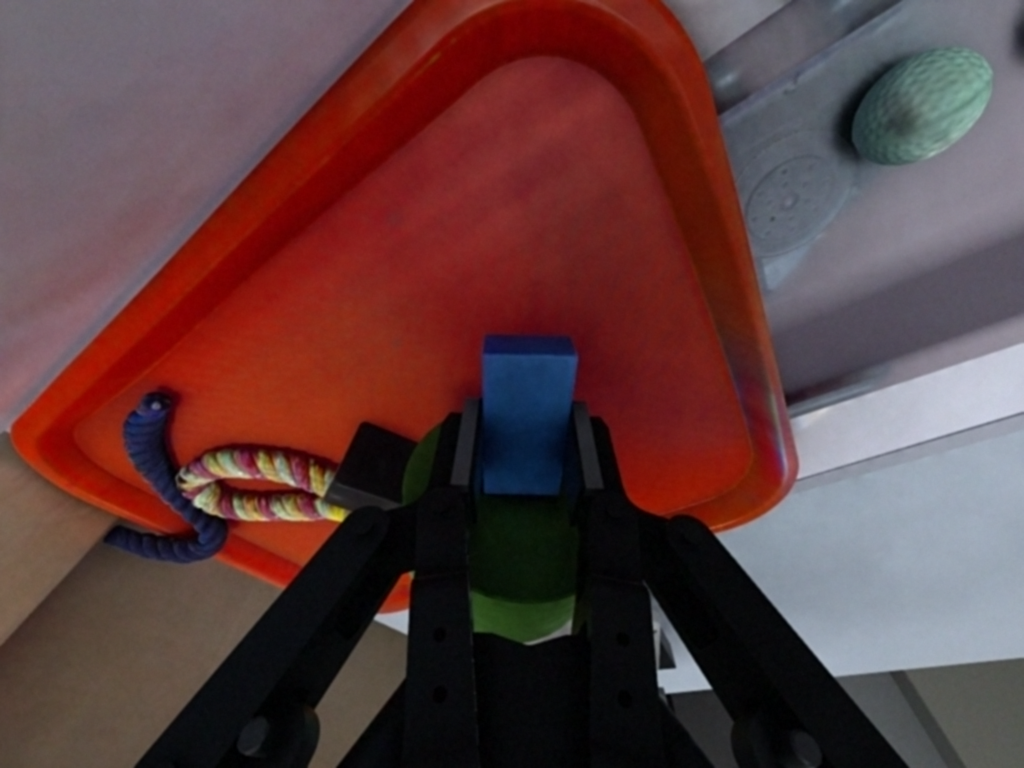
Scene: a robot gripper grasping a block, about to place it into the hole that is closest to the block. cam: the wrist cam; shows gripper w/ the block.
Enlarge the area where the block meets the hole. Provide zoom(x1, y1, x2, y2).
zoom(430, 320, 660, 550)
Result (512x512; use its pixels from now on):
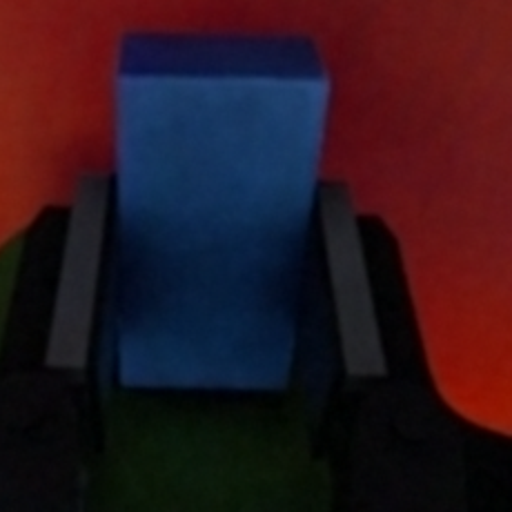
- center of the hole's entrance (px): (198, 358)
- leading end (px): (202, 359)
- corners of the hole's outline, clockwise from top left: (118, 310), (278, 332), (283, 409), (108, 387)
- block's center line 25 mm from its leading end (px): (208, 250)
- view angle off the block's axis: 44.4°
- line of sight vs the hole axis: 37.2°
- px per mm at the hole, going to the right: 5.4
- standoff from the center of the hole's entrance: 3.3 mm
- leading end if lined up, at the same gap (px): (201, 347)
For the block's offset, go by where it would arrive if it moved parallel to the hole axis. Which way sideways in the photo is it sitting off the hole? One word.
right
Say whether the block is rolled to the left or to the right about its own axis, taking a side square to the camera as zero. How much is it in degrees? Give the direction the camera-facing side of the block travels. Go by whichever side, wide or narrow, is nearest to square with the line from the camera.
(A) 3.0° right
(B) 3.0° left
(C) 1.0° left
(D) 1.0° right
A
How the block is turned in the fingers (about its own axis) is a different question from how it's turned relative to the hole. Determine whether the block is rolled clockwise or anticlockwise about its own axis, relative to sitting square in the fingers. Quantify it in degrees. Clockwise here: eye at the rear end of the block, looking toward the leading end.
anticlockwise, 0.1°
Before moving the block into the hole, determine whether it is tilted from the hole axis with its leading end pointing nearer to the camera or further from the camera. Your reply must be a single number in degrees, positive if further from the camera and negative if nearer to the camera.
-6.4
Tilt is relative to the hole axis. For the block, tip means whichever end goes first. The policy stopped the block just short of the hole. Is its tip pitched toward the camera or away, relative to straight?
Its tip is pitched toward the camera.
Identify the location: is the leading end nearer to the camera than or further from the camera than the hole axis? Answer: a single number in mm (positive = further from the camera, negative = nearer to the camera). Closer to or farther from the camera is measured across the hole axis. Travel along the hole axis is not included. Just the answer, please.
-2.5
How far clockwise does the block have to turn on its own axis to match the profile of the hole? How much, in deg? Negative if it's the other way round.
+0.9
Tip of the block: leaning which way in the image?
Right
